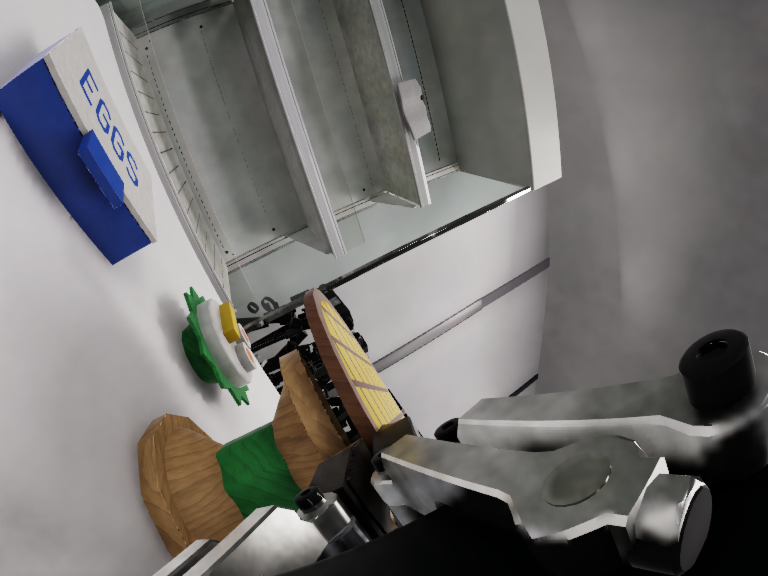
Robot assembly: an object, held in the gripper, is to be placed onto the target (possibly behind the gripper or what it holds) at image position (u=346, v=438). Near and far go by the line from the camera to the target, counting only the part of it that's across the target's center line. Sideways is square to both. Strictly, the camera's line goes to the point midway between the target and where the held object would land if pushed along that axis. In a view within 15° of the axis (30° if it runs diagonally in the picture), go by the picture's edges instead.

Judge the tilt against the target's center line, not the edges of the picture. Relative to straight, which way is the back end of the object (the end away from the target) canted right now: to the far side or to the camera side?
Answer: Camera side
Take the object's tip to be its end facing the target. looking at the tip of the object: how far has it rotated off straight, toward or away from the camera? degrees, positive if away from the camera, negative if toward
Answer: +11°
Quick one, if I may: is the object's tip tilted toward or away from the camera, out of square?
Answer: Away
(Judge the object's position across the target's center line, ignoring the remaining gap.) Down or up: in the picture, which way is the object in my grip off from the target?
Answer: down
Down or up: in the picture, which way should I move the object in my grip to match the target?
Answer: up
